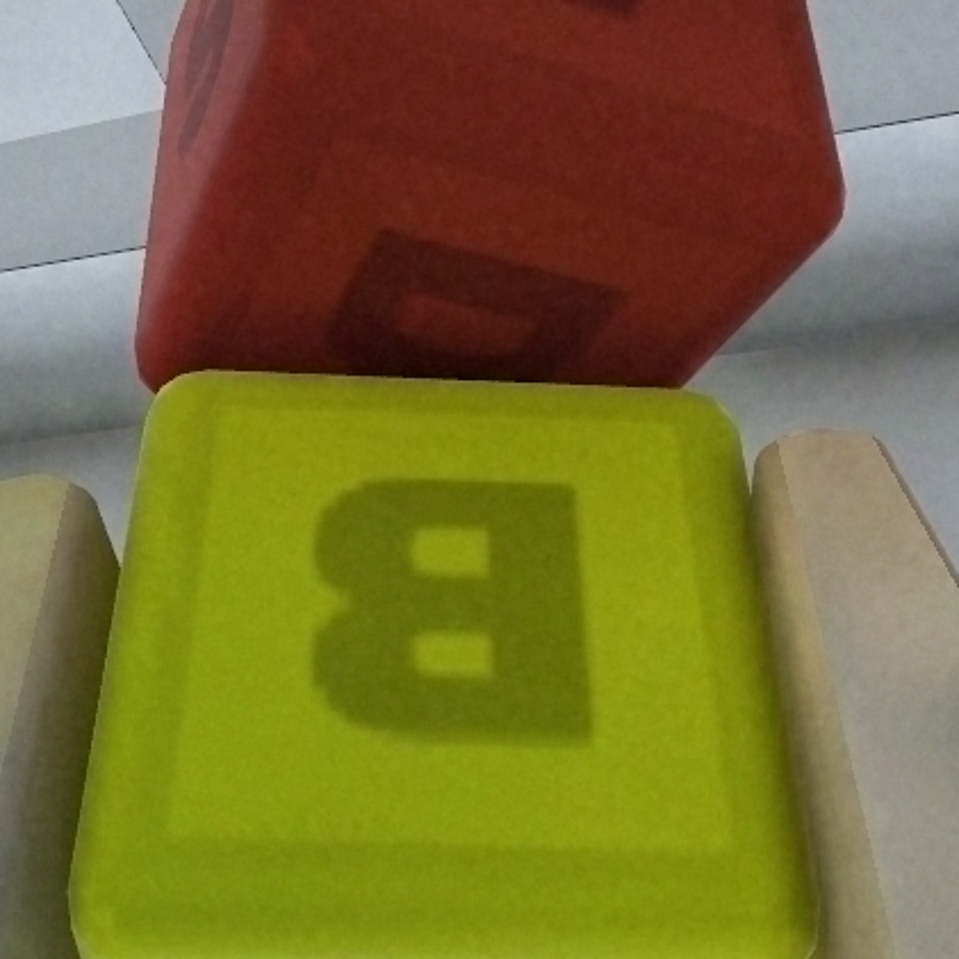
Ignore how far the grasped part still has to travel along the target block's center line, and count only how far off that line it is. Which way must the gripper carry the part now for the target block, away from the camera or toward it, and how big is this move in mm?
Toward the camera, 15 mm.
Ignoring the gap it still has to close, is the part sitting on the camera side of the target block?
No
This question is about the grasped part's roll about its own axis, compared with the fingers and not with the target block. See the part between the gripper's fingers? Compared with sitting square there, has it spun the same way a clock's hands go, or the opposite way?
It has spun the same way as a clock's hands, by 8°.
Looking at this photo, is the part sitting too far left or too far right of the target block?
It's sitting too far left.
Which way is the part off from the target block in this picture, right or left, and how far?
Left, 2 mm
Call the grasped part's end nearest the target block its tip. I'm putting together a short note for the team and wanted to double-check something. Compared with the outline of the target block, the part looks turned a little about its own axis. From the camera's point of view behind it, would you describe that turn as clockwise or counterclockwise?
Counterclockwise
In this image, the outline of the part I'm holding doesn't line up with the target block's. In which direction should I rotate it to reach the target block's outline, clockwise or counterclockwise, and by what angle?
Clockwise, 19°.
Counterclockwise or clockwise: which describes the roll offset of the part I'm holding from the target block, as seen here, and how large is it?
Counterclockwise, 19°.
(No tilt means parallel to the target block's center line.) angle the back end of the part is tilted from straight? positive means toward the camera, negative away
+8°
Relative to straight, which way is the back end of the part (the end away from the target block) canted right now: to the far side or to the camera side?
Camera side
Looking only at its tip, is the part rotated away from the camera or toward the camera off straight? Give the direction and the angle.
Away from the camera, 8°
